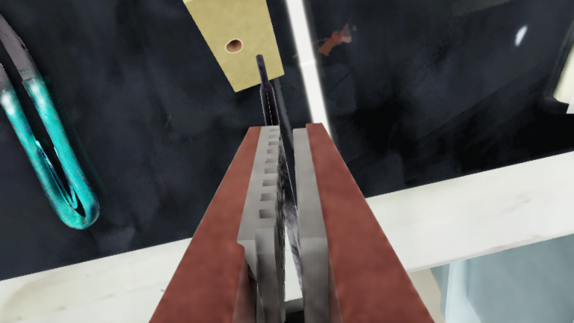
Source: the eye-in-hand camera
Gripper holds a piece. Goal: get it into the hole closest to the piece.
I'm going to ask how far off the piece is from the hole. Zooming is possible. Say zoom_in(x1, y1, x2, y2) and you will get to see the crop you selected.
zoom_in(170, 0, 340, 170)
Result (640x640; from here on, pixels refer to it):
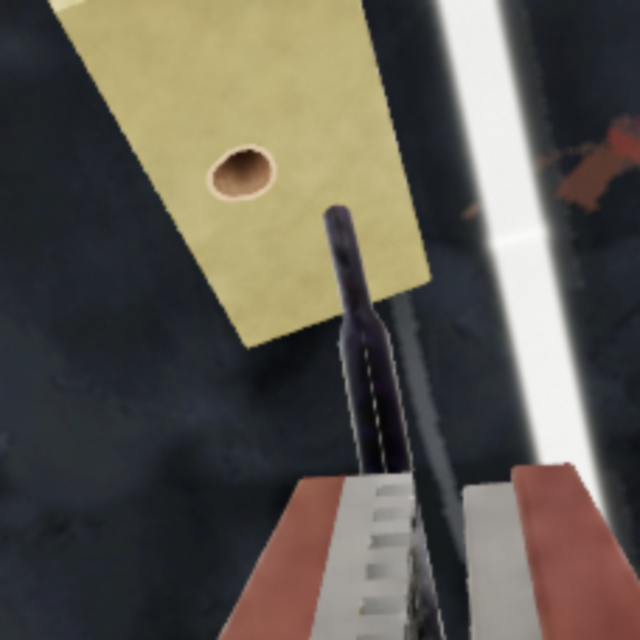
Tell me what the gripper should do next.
Tilt the piece's rear end 6 degrees to the right and 6 degrees toward the viewer, pivoting on its leading end. Shift the piece 6 mm to the left and 9 mm away from the viewer. Then slide it straight in.
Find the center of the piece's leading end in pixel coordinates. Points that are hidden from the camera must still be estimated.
x=336, y=212
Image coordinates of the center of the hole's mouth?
x=243, y=174
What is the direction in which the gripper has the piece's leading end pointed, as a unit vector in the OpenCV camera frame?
[-0.22, -0.95, 0.22]
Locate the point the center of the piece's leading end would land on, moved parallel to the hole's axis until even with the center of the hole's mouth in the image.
x=286, y=71
